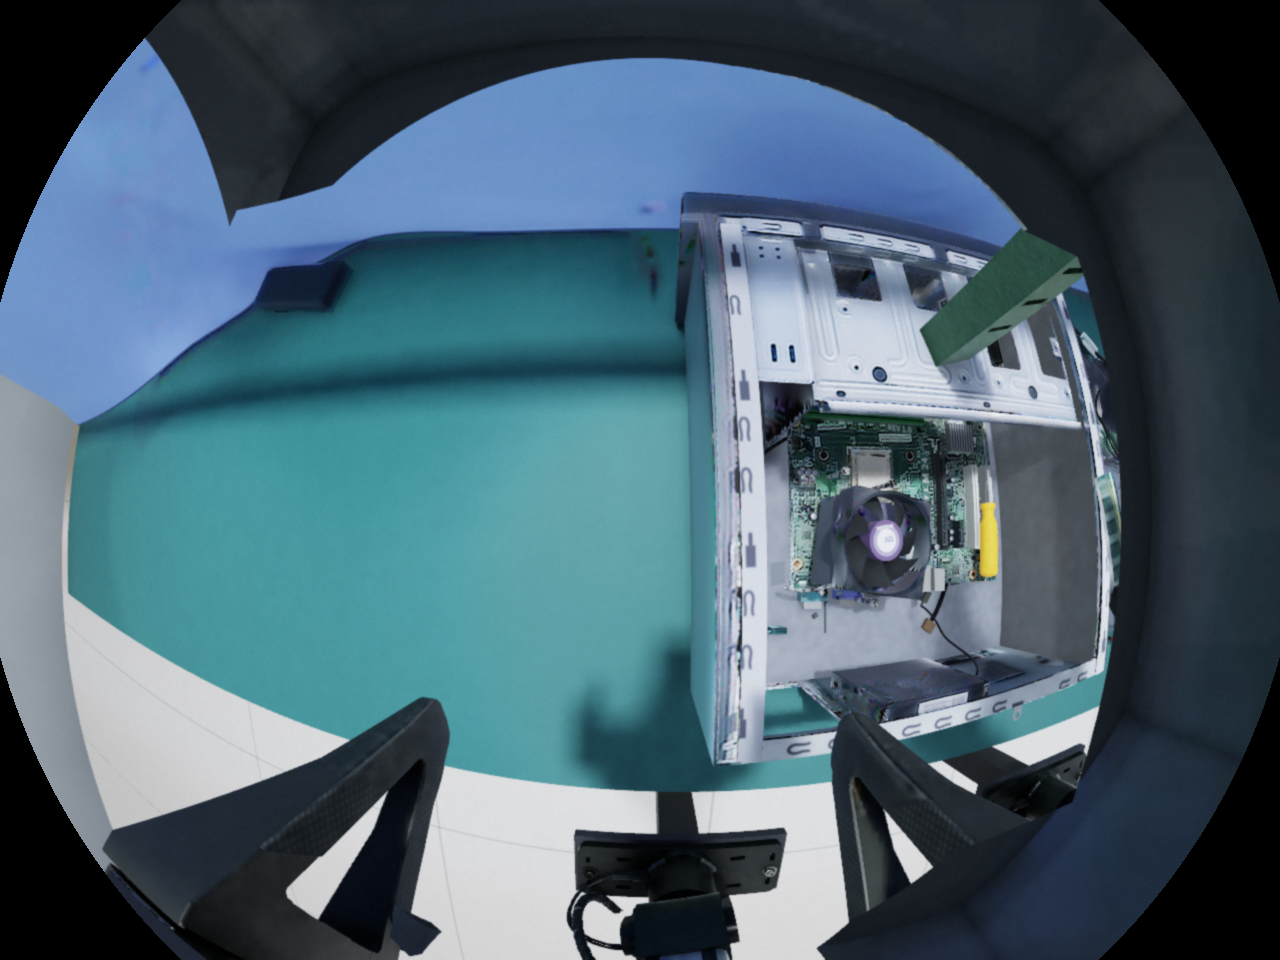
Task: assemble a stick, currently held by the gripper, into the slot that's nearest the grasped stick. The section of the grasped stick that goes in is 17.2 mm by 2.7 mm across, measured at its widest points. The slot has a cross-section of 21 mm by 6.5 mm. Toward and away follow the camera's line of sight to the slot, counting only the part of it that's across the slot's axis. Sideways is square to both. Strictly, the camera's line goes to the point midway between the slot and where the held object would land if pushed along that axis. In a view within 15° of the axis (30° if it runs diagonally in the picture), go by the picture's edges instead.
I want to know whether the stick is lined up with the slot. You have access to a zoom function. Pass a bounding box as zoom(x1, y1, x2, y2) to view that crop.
zoom(850, 220, 1280, 650)
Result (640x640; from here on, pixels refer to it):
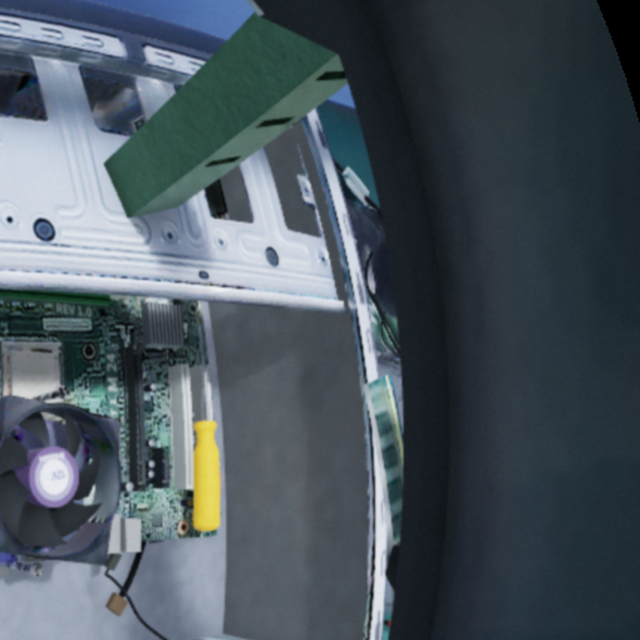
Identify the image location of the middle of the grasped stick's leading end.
(377, 379)
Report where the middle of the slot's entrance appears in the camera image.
(275, 122)
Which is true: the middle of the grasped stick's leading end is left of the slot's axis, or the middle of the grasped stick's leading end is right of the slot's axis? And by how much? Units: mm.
Right, 4.3 mm
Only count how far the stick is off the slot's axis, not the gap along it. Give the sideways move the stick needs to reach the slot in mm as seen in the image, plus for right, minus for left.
-4.3 mm
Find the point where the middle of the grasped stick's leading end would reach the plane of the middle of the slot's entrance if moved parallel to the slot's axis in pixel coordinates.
(283, 117)
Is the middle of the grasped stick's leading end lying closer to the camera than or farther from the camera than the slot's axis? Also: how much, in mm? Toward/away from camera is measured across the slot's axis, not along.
Can't tell exactly from this view: somewhere between 9.0 mm closer and 2.0 mm farther. A closer look or another angle would help.
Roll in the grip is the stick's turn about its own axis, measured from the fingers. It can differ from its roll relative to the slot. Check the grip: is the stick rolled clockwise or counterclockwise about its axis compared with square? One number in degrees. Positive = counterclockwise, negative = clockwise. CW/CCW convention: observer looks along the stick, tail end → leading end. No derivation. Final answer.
-1
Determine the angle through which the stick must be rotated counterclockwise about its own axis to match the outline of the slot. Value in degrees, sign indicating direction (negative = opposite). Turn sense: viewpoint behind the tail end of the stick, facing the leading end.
1
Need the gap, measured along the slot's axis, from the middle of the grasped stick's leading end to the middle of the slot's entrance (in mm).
101.1 mm
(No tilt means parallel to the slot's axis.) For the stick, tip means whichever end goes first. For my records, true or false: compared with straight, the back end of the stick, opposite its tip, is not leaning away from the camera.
True
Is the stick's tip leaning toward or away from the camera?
It's leaning away from the camera.
